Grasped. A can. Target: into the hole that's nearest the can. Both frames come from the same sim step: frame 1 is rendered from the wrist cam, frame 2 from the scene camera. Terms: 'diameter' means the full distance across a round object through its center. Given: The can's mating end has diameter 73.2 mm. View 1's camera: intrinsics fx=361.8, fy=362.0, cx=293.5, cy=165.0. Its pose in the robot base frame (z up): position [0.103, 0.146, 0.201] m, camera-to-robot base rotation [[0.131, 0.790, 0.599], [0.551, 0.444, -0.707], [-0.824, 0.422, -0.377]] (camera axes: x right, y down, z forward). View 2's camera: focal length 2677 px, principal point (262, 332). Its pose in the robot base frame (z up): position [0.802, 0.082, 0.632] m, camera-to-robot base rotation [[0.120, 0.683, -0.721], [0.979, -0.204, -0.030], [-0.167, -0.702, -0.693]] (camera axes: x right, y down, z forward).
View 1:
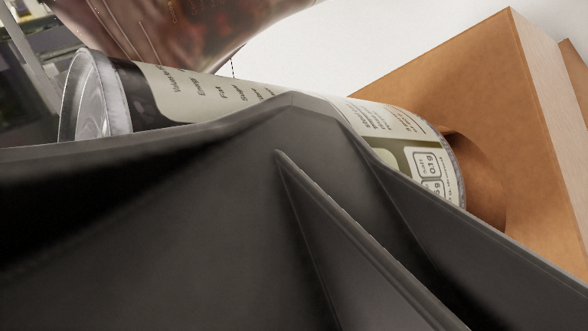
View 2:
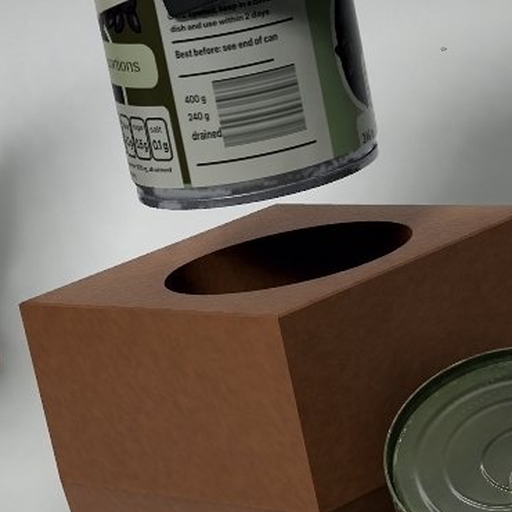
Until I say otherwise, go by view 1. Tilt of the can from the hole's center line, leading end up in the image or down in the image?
Up

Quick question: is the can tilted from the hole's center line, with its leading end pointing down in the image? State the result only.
No
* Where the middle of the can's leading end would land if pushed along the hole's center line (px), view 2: (275, 256)
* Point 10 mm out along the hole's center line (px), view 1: (402, 207)
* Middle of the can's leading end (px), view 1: (378, 195)
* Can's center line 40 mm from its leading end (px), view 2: (232, 41)
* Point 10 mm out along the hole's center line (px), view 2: (281, 224)
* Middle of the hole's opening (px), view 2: (288, 256)
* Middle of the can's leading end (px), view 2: (258, 174)

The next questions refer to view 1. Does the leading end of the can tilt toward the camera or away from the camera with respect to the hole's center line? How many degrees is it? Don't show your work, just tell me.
0°
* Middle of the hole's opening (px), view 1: (416, 207)
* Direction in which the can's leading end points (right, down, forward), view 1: [0.78, 0.00, 0.63]
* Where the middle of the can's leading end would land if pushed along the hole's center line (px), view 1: (413, 194)

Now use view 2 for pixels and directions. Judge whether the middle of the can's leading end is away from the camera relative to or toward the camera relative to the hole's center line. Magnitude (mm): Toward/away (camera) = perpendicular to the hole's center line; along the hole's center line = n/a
Away, 4.2 mm

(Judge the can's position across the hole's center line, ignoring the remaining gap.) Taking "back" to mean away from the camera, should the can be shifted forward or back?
forward
